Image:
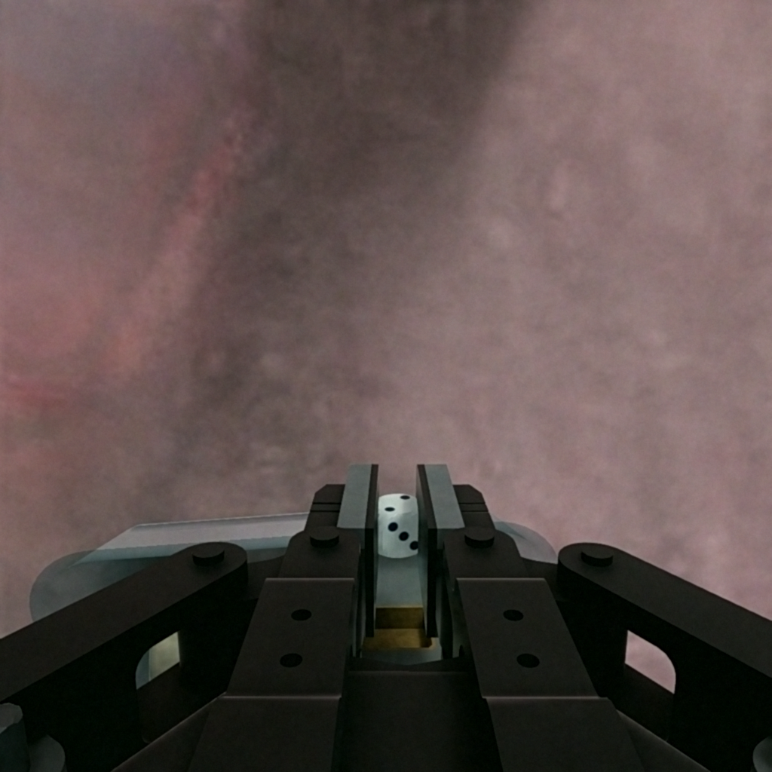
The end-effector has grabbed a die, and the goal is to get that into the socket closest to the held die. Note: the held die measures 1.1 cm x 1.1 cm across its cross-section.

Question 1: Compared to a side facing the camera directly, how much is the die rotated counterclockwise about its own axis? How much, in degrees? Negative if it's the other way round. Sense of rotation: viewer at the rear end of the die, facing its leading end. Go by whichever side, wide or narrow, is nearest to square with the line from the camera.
+15

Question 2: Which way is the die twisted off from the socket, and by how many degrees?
Counterclockwise, 12°

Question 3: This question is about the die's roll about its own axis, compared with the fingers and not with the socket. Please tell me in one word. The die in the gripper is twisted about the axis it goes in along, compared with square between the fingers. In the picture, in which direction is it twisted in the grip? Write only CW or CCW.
CCW

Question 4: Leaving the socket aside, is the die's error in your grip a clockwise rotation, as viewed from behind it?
No

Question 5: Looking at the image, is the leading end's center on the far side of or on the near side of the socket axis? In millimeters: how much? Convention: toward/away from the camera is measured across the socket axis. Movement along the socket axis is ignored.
Near side, 9.1 mm

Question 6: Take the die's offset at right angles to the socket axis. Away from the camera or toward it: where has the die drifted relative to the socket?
Toward it
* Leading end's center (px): (397, 546)
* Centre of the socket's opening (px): (396, 626)
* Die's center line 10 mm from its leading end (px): (397, 507)
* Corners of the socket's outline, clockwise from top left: (364, 607), (426, 607), (432, 647), (364, 648)
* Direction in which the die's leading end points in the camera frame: [0.00, 0.96, 0.27]
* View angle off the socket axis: 55 degrees
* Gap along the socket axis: 27.8 mm
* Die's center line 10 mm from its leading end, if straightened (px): (397, 507)
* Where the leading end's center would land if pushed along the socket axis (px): (396, 649)
